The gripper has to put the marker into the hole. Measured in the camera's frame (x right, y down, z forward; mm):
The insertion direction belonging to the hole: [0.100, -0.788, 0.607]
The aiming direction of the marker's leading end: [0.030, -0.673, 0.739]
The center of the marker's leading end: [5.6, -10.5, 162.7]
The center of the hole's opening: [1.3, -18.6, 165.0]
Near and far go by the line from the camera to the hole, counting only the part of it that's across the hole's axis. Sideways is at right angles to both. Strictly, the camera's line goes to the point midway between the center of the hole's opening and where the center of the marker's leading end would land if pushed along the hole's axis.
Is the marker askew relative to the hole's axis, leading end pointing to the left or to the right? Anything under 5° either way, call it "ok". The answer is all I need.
ok
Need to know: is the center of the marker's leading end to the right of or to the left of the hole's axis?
Right
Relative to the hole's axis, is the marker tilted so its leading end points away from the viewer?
Yes
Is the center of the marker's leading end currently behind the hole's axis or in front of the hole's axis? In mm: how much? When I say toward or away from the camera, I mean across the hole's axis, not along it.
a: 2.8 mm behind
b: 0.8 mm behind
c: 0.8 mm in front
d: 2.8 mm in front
a
